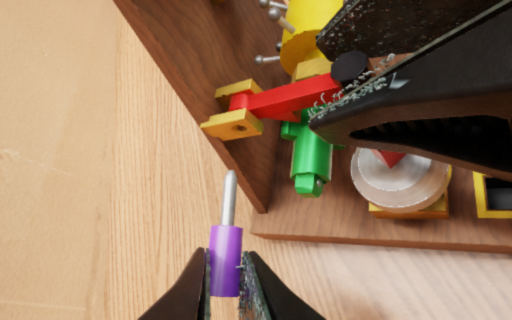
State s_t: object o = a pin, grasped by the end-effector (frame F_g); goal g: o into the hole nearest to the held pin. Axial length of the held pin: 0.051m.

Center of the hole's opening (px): (240, 129)
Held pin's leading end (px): (231, 170)
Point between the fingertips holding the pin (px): (224, 261)
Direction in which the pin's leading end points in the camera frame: [0.05, -0.93, 0.36]
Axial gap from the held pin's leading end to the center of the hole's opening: 2.37 cm
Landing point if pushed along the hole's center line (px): (240, 123)
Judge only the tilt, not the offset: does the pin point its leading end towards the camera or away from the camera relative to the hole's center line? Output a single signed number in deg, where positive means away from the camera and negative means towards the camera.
0
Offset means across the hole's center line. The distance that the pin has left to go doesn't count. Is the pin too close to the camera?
Yes.
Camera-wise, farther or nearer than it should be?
Nearer
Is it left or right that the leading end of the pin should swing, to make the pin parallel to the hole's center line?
Right
